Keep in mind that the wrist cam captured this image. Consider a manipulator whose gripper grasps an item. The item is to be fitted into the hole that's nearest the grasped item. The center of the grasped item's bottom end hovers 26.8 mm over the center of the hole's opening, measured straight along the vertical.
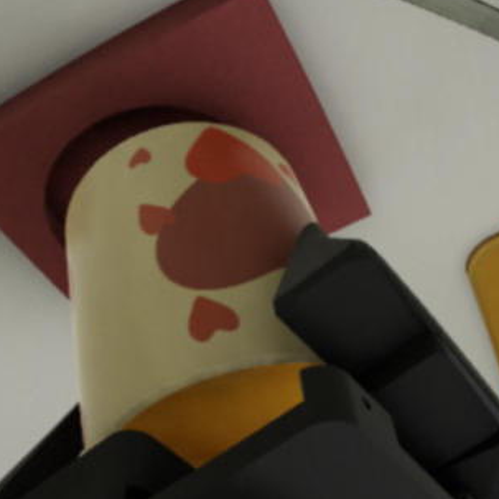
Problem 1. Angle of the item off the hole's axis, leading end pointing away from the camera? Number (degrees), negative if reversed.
-1

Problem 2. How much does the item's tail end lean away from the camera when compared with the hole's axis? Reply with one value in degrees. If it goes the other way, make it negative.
1

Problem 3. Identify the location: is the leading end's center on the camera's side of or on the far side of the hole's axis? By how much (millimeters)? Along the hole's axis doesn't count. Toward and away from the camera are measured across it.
10.2 mm to the camera's side

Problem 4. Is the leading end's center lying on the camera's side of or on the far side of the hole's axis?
camera's side

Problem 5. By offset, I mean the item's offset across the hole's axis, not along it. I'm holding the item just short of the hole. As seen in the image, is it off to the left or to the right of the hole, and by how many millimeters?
To the right, 9.3 mm

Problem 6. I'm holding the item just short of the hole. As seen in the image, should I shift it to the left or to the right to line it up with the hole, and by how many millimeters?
To the left, 9.3 mm

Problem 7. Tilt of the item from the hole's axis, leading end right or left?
left

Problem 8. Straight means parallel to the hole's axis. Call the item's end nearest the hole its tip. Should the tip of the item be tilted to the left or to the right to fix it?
The tip should be tilted to the right.

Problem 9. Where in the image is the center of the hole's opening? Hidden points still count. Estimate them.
(152, 199)

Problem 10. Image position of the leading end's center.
(183, 218)

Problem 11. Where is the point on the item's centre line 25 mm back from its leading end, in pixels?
(196, 268)

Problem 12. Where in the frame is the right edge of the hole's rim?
(258, 178)

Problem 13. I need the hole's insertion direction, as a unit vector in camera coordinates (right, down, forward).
[-0.16, -0.74, 0.66]

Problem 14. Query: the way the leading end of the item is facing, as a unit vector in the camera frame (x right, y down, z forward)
[-0.19, -0.74, 0.65]

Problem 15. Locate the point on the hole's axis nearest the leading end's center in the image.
(161, 245)

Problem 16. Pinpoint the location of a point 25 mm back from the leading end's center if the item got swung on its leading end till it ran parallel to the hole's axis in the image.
(194, 267)
